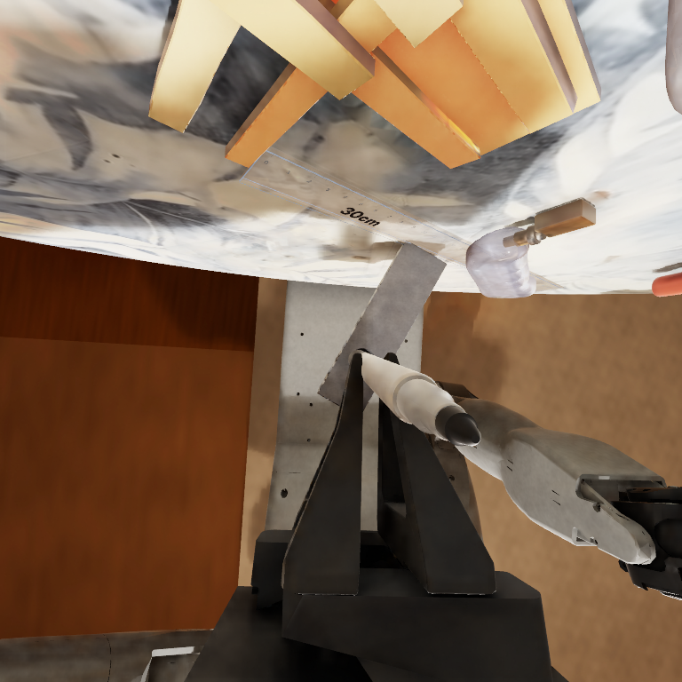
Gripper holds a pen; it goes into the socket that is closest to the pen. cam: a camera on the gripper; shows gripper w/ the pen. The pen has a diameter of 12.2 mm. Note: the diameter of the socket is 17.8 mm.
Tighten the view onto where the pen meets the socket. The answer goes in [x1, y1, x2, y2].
[300, 310, 400, 410]
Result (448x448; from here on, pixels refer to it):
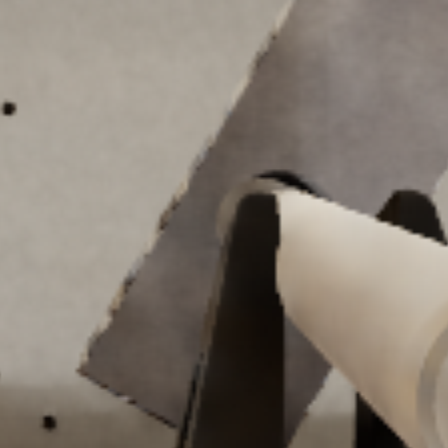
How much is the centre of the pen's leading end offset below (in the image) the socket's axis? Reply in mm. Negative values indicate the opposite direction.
-1.9
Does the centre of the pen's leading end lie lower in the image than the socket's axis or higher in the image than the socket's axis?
higher
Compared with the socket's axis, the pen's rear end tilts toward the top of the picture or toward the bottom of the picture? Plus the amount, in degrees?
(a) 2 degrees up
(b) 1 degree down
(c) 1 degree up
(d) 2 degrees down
d
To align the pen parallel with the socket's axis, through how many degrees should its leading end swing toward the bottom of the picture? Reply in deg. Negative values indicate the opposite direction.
2
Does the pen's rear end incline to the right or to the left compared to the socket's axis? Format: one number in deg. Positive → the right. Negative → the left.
1
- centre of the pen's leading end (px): [259, 222]
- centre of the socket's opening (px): [279, 232]
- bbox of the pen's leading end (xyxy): [215, 178, 302, 265]
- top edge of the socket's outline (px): [279, 171]
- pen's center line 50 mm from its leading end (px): [315, 259]
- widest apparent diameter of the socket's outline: 124 px
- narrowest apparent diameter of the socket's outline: 122 px
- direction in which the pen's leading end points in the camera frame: [-0.06, -0.02, 1.00]
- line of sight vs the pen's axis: 8 degrees
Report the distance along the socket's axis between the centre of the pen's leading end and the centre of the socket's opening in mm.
Can't tell exactly from nearly end-on: roughly 0 to 16 mm. A side view would settle it.
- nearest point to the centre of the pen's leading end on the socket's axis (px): [287, 235]
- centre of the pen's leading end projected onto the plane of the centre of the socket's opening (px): [252, 219]
